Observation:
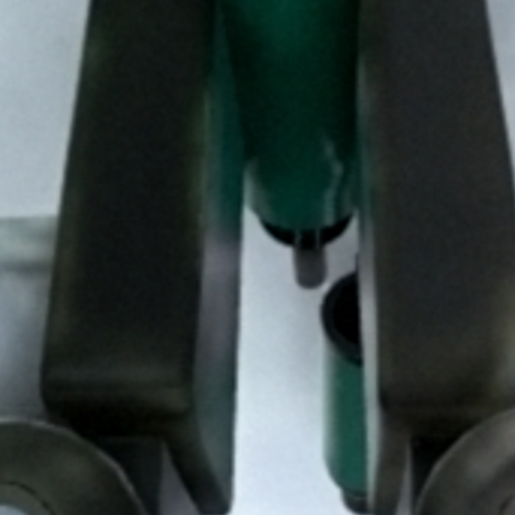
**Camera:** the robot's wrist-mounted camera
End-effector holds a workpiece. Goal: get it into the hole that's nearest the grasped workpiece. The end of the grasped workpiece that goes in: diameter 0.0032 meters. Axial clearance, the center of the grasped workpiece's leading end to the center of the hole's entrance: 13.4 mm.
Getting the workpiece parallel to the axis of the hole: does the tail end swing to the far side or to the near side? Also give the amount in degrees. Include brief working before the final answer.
Leading end at (310, 274)
30 mm back along its center line: (299, 121)
If it were straight, that would be at (299, 65)
The difference has a component of 52.1 px to the near side
At about 10.26 px/mm, that's 52.1 / 10.26 = 5.1 mm
Its tail end leans asin(5.1 / 30) = 10° that way, so its leading end points to the far side
Answer: 10° to the far side

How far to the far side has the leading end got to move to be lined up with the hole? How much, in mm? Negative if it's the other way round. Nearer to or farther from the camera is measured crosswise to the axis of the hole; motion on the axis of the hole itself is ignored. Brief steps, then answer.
Leading end at (310, 274), hole at (373, 311)
Gap along the axis ≈ 13.4 mm
Pushed straight in, it lands at (313, 341)
Its miss has a component of 28.3 px to the near side
Scale that way ≈ 8.25 px/mm
Offset = 28.3 / 8.25 = 3.4 mm
Answer: 3.4

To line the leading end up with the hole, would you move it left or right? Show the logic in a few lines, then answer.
Leading end at (310, 274), hole at (373, 311)
Gap along the axis ≈ 13.4 mm
Pushed straight in, it lands at (313, 341)
Its miss has a component of 60.0 px left
Scale that way ≈ 9.67 px/mm
Offset = 60.0 / 9.67 = 6.2 mm
Answer: Right

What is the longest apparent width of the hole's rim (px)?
82

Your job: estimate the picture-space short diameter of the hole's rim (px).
69
